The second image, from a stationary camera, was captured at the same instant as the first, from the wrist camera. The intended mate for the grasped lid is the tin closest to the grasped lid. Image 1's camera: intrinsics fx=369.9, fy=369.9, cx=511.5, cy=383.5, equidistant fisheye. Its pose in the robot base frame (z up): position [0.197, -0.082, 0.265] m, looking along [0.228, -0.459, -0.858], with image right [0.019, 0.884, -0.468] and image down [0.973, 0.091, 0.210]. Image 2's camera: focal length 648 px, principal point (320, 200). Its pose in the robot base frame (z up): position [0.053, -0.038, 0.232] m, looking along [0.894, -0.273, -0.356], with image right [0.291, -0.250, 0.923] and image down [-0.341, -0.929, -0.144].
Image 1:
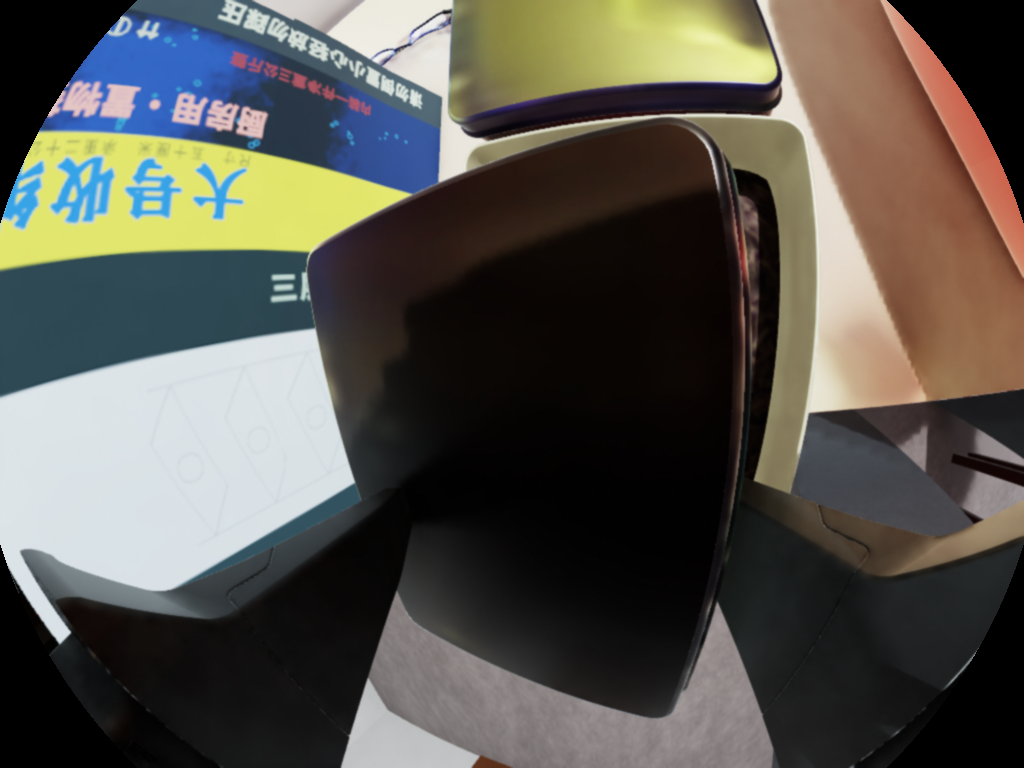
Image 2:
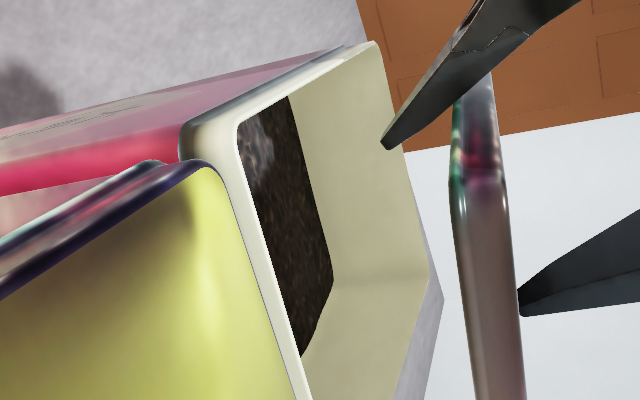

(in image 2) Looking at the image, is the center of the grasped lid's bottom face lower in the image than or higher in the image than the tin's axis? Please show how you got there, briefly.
Leading end at (471, 247), tin at (366, 227)
Gap along the axis ≈ 22.6 mm
Pushed straight on, it lands at (399, 255)
Its miss has a component of 31.4 px down in the image
Scale that way ≈ 3.39 px/mm
Offset = 31.4 / 3.39 = 9.3 mm
Final answer: Lower
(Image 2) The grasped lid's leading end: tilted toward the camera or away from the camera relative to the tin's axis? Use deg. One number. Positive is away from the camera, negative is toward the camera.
-6
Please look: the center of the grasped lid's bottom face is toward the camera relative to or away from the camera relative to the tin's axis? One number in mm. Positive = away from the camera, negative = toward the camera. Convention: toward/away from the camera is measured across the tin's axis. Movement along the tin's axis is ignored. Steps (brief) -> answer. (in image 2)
Image 2: leading end at (471, 247), tin at (366, 227)
Image 1: leading end at (507, 491), tin at (627, 367)
Let g be the gap along the axis, d the offset away from image 2's camera, and s the offset downward in image 2
s ≈ 9.3 mm
In image 2 it looks 30.6 mm out along the axis: 0.96 g + 0.29 d - 0.01 s = 30.6
In image 1 it looks 36.5 mm out along the axis: 0.25 g + 0.9 d + 0.36 s = 36.5
Solving: g = 22.8 mm, d = 30.5 mm
Final answer: 30.5
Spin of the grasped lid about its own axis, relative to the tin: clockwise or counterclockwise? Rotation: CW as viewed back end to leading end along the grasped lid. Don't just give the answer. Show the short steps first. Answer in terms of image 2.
Across its leading end, its midline runs from (452, 97) to (486, 371)
Matched to the tin, that would run from (452, 94) to (486, 379)
So it's rolled about 5° counterclockwise
Final answer: Counterclockwise
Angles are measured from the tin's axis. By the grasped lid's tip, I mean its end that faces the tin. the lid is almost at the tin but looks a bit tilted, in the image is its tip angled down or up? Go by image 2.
its tip is angled up.
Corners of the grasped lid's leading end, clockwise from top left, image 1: (333, 245), (722, 126), (684, 694), (427, 605)
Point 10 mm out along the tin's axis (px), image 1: (618, 375)
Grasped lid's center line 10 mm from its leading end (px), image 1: (480, 515)
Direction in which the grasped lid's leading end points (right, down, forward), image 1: [0.53, -0.28, 0.80]
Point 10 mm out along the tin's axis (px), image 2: (402, 223)
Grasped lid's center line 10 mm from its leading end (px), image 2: (505, 244)
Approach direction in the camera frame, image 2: [-0.92, 0.14, 0.36]
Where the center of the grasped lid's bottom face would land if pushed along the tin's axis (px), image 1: (547, 453)
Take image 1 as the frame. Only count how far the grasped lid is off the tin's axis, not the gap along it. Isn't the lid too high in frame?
No
